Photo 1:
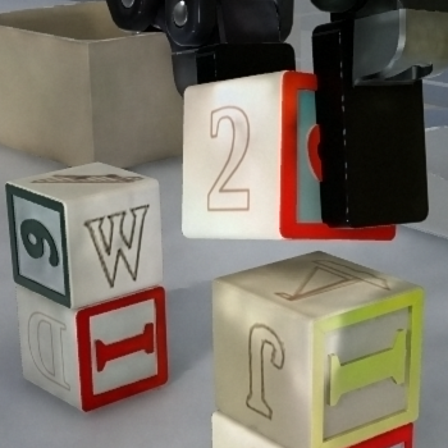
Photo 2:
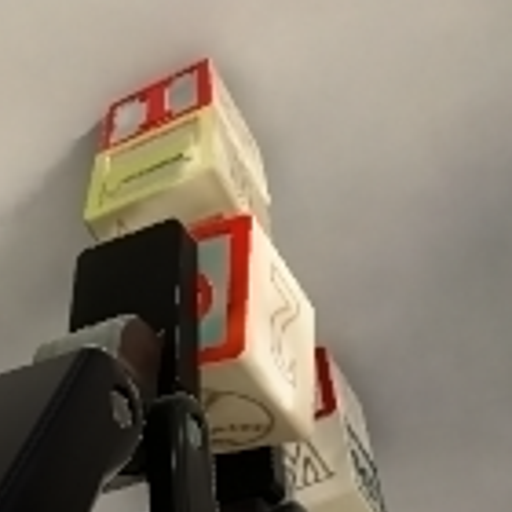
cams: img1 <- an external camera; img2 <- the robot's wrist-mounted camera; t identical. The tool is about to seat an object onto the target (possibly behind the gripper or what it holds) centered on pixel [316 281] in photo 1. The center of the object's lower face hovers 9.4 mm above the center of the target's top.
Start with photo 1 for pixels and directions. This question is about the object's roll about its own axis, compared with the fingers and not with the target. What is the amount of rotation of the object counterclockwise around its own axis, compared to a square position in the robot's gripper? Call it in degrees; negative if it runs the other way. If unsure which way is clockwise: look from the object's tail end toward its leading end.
-1

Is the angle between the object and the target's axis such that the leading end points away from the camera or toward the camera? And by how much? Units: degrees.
toward, 18 deg

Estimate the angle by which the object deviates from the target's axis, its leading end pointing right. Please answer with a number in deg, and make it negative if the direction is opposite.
-1

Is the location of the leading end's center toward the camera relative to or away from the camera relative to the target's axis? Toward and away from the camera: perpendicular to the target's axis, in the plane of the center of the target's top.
toward

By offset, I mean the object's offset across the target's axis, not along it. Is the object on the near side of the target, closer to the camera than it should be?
Yes
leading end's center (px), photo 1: [287, 239]
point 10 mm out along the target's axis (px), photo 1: [316, 233]
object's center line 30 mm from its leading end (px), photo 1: [290, 85]
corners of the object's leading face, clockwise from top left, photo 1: [180, 238], [279, 239], [397, 241], [293, 240]
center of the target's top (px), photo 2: [182, 253]
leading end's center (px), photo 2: [214, 278]
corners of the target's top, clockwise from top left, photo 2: [80, 222], [217, 163], [280, 282], [152, 332]
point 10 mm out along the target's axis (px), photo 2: [182, 282]
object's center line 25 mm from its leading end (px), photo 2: [203, 390]
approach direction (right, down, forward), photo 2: [0.03, -0.46, 0.89]
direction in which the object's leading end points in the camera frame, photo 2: [0.12, -0.70, 0.71]
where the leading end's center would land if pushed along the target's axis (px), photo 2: [212, 251]
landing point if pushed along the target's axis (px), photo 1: [287, 284]

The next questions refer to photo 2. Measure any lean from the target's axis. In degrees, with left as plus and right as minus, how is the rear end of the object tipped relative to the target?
+6°

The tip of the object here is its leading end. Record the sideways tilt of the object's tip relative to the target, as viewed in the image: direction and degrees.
Right, 6°
